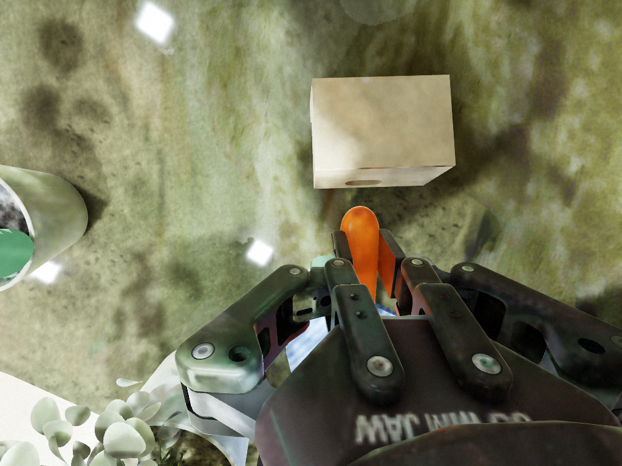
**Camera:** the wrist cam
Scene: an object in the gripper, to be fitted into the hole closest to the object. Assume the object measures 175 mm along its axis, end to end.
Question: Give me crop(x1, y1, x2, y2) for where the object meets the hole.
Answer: crop(280, 170, 420, 310)
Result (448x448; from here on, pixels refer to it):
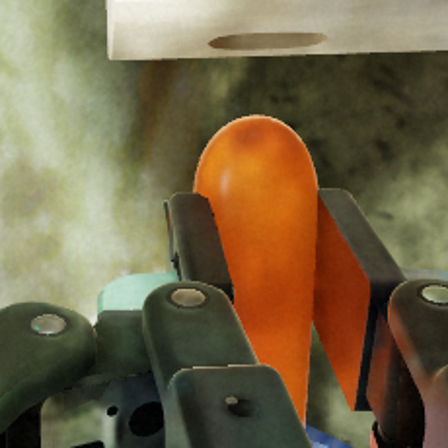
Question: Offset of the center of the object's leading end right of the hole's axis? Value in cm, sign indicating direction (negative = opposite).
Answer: -0.29
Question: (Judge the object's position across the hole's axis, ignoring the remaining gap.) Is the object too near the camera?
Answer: Yes
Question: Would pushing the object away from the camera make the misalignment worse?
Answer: No
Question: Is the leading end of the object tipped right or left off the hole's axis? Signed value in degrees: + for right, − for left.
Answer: 0
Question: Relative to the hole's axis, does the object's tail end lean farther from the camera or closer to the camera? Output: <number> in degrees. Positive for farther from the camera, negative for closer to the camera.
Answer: 5
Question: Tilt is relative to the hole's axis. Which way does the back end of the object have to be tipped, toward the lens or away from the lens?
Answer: Toward the lens
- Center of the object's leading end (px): x=254, y=115
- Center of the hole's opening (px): x=267, y=41
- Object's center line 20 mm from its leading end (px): x=258, y=230
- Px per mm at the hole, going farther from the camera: 1.2
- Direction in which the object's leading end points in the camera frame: [-0.04, -1.00, -0.01]
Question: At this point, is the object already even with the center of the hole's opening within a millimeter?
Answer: No
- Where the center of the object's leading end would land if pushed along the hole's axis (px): x=250, y=25
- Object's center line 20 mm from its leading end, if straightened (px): x=259, y=230
